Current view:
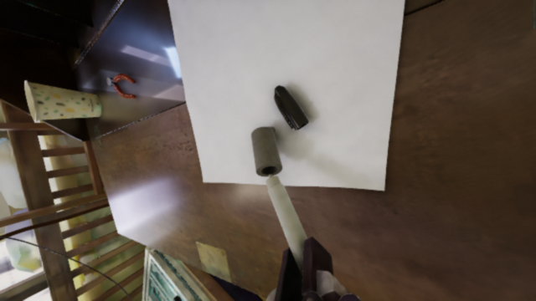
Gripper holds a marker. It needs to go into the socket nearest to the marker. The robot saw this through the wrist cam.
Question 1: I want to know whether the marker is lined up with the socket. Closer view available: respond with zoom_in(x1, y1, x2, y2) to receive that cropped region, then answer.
zoom_in(220, 130, 320, 230)
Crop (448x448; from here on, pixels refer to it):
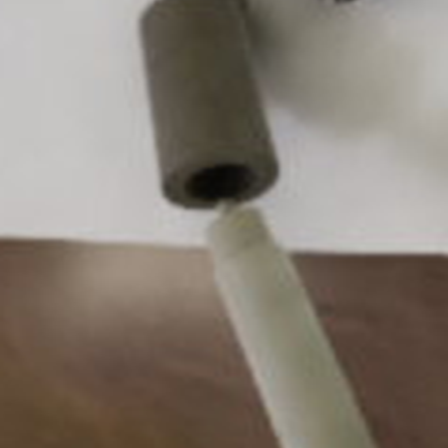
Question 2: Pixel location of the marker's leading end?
[223, 200]
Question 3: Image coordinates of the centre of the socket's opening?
[221, 182]
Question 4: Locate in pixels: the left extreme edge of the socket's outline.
[184, 189]
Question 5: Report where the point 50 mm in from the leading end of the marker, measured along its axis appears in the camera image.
[316, 421]
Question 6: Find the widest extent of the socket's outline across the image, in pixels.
74 px
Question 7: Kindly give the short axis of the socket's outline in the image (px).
35 px
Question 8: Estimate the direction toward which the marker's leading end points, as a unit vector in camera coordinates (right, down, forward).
[-0.34, -0.75, 0.57]
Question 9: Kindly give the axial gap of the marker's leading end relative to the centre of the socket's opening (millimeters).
3 mm
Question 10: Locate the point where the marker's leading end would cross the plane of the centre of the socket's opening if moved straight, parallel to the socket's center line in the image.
[220, 187]
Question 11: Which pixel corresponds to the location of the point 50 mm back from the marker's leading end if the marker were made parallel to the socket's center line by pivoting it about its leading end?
[269, 436]
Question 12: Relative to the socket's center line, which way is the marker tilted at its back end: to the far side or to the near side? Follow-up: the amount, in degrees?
Near side, 1 degree
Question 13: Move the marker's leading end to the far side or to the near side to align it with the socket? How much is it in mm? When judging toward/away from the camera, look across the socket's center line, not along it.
Near side, 2 mm
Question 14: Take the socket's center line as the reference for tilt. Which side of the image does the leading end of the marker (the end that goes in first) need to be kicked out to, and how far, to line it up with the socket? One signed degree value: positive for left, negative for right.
-11°
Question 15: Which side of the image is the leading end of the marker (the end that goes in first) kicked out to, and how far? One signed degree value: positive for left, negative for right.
11°
